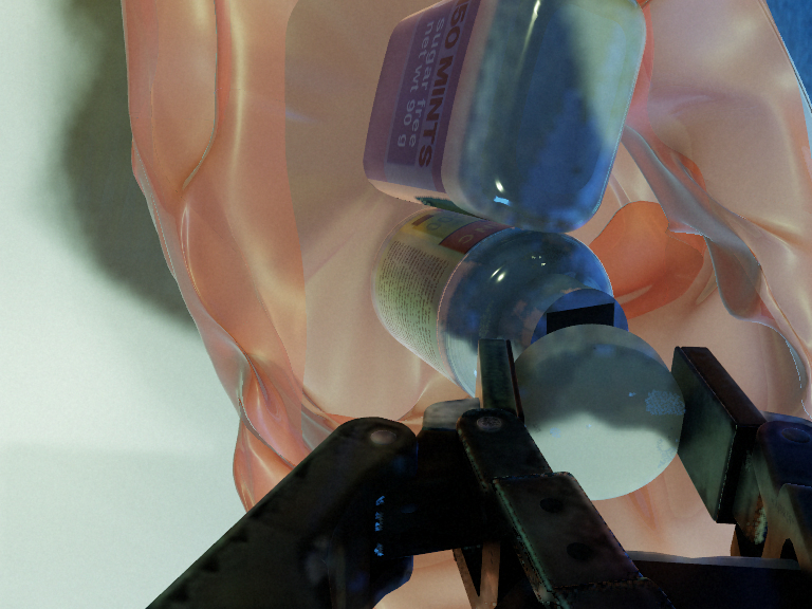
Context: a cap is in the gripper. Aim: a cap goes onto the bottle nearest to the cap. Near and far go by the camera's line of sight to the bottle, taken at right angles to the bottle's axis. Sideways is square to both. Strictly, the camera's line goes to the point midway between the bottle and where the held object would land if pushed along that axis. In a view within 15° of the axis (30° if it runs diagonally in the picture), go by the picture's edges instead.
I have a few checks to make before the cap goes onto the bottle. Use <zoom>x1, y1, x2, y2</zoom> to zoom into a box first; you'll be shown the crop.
<zoom>370, 179, 800, 609</zoom>
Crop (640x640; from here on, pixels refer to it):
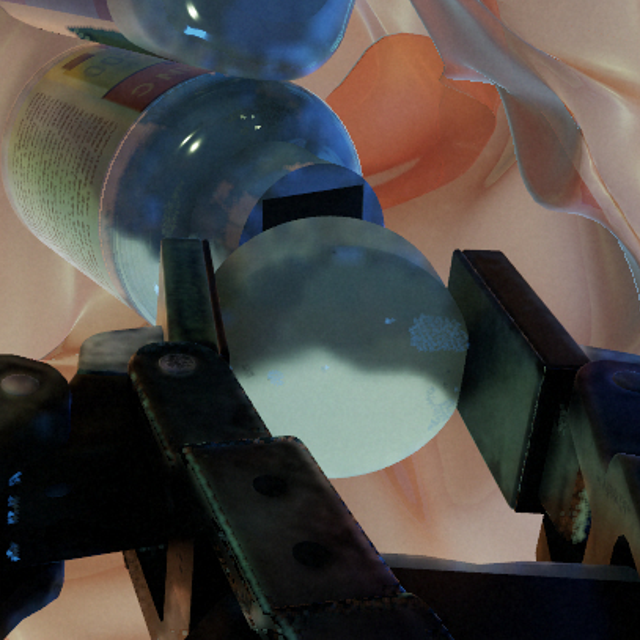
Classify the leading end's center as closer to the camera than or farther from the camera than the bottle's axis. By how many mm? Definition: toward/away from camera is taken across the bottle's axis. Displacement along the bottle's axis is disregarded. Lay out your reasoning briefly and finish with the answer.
Leading end at x=321, y=332, bottle at x=312, y=249
Gap along the axis ≈ 20.8 mm
Pushed straight on, it lands at x=249, y=290
Its miss has a component of 36.3 px closer to the camera
Scale that way ≈ 4.58 px/mm
Offset = 36.3 / 4.58 = 7.9 mm
Final answer: 7.9 mm closer
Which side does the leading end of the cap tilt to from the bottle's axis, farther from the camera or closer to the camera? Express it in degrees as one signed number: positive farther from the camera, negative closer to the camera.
19
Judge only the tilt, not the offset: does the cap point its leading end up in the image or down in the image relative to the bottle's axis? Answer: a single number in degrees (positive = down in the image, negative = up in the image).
-19
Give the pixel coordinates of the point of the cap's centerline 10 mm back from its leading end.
x=332, y=365
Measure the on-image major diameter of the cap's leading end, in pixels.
257
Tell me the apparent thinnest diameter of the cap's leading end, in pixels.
220
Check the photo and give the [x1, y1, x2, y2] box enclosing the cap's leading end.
[194, 216, 449, 438]
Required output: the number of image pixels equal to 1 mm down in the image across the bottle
5.7
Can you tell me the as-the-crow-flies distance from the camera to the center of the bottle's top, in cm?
19.6 cm
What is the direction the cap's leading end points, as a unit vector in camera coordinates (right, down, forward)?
[0.06, -0.36, 0.93]
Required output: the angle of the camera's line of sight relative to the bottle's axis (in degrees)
39
